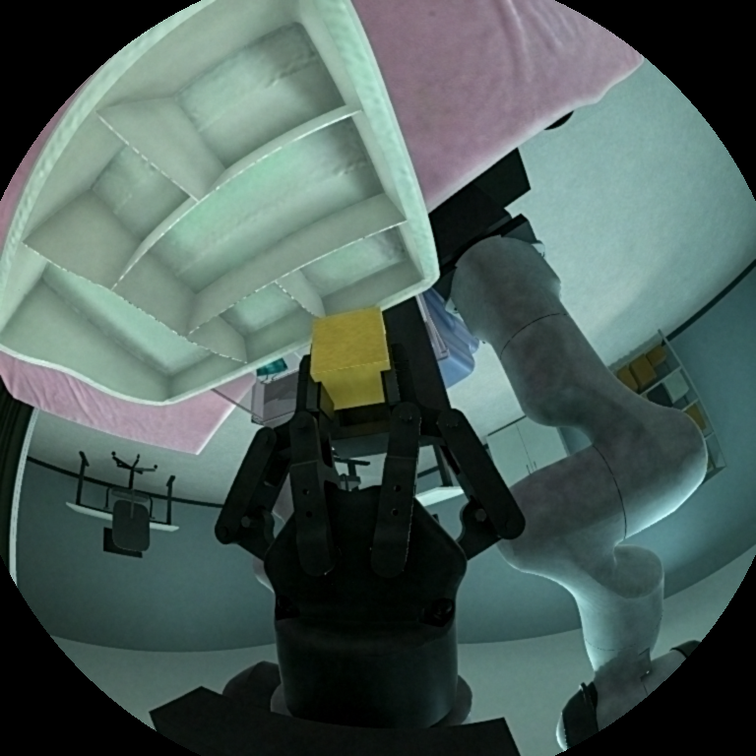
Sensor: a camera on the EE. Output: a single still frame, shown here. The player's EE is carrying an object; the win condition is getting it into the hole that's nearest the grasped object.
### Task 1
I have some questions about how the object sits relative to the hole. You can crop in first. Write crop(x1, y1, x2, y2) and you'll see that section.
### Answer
crop(260, 300, 420, 460)
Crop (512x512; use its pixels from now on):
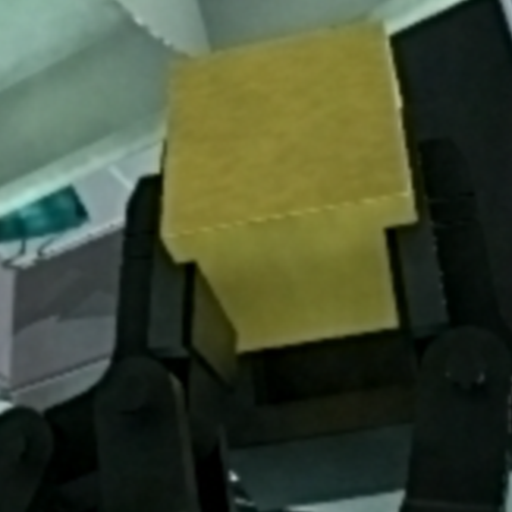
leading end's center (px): [326, 250]
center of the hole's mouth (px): [340, 306]
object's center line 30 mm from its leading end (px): [286, 142]
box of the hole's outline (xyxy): [242, 214, 450, 407]
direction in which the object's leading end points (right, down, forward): [0.15, 0.54, 0.83]
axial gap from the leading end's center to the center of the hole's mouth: 20 mm
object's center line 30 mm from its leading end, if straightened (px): [303, 142]
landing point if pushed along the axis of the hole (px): [337, 305]

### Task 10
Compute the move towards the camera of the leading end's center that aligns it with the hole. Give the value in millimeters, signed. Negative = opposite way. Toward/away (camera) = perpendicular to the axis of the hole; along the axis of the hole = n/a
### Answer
0

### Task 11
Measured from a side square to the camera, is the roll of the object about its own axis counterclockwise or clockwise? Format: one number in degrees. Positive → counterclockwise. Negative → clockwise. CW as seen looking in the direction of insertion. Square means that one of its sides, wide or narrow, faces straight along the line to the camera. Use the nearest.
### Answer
-13

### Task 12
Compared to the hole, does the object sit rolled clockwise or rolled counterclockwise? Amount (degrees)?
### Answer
clockwise, 2°

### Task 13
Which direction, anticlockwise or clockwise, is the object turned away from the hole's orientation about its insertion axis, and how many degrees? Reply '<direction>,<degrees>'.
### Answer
clockwise,2

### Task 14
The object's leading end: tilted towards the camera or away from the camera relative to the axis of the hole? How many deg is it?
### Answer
towards, 2°

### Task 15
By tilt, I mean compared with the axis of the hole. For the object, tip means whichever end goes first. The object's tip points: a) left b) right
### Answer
b

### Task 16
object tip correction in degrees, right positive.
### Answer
-5

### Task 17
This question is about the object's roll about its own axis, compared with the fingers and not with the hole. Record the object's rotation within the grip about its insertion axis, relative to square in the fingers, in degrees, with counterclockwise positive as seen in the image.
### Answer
+4°

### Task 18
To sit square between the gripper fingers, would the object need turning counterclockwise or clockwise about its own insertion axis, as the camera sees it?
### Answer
Clockwise
